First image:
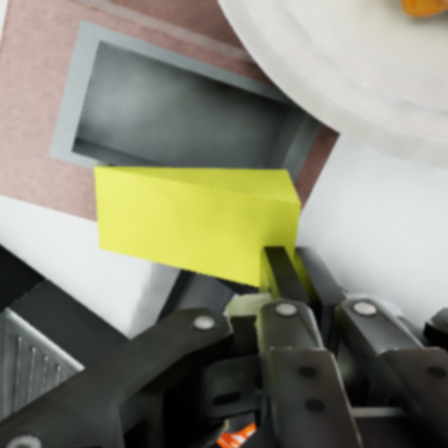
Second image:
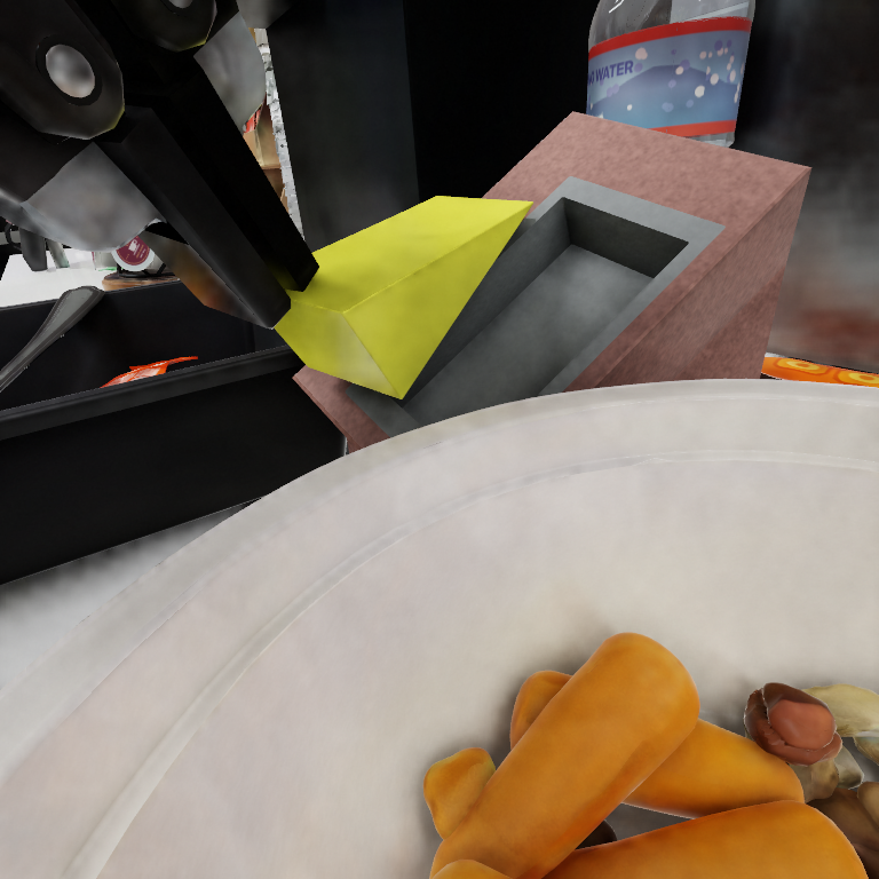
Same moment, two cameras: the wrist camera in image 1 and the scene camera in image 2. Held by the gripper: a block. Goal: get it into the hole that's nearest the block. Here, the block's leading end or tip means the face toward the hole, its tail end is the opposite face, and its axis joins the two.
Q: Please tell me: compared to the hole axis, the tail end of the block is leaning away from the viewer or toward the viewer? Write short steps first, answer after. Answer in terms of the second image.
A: Leading end at (422,284)
20 mm back along its center line: (387,214)
If it were straight, that would be at (384,217)
The difference has a component of 1.9 px away from the viewer
At about 2.78 px/mm, that's 1.9 / 2.78 = 0.7 mm
Its tail end leans asin(0.7 / 20) = 2° that way, so its leading end points toward the viewer
Answer: Away

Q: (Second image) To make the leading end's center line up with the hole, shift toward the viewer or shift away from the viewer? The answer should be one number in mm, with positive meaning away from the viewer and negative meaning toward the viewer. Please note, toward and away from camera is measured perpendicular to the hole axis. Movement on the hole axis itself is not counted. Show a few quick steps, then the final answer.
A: The second image: leading end at (422,284), hole at (519,315)
The first image: leading end at (189,210), hole at (187,131)
Let g be the gap along the axis, d the offset away from the second image's camera, and s the offset to the right in the second image
s ≈ -17.3 mm
In the second image it looks 15.5 mm out along the axis: 0.68 g + 0.73 d + 0.08 s = 15.5
In the first image it looks -5.0 mm across the axis (right is positive): -0.83 d - 0.56 s = -5.0
Solving: g = 5.8 mm, d = 17.7 mm
Answer: -17.7

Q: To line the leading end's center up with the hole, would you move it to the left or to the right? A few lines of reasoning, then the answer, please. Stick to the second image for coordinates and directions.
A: Leading end at (422,284), hole at (519,315)
Gap along the axis ≈ 5.9 mm
Pushed straight in, it lands at (431,301)
Its miss has a component of 73.5 px to the left
Scale that way ≈ 4.26 px/mm
Offset = 73.5 / 4.26 = 17.3 mm
Answer: Right

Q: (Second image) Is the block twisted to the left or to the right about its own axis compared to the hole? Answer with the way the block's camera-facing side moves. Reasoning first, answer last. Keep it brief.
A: Across its leading end, its midline runs from (351,383) to (483,199)
Matched to the hole, that would run from (327,368) to (512,206)
So it's rolled about 18° to the right
Answer: Right
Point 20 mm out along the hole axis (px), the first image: (192,153)
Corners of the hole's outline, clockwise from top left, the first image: (100,39), (307,110), (261,210), (70,152)
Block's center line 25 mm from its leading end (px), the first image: (190,246)
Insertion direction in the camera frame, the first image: [-0.04, -0.49, 0.87]
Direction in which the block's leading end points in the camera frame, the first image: [0.02, -0.48, 0.87]
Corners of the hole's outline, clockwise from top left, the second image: (371,380), (562,195), (689,242), (465,466)
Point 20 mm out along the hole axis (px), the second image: (495,248)
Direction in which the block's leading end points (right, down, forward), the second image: [0.33, 0.50, 0.80]
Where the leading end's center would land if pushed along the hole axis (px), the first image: (188,203)

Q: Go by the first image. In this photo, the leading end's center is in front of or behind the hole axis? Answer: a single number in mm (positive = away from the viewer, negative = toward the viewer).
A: 24.4

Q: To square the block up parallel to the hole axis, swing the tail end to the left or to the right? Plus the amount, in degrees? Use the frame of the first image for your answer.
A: Right, 3 deg

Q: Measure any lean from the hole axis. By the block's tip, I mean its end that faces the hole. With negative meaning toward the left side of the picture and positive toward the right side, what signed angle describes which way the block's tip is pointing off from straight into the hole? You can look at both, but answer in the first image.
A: +3°
